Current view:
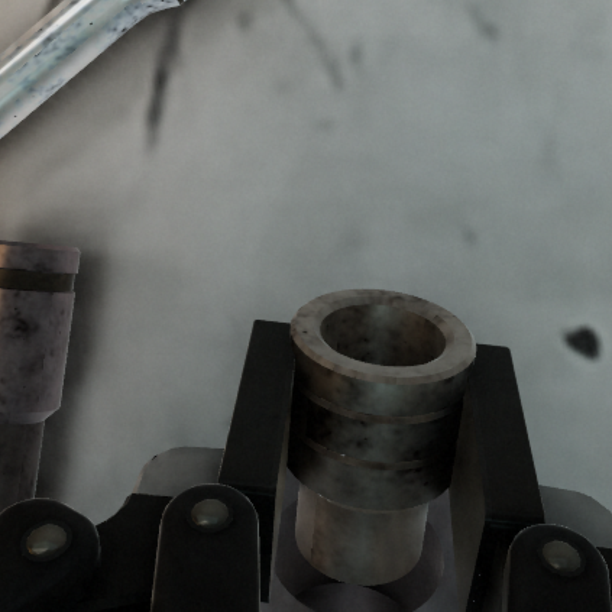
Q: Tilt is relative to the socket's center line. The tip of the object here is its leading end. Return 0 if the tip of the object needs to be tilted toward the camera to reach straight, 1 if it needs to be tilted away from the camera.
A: 1
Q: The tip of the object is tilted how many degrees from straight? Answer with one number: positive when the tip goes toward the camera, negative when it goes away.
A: +3°
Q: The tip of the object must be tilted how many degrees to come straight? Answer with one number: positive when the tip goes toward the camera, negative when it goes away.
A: -3°
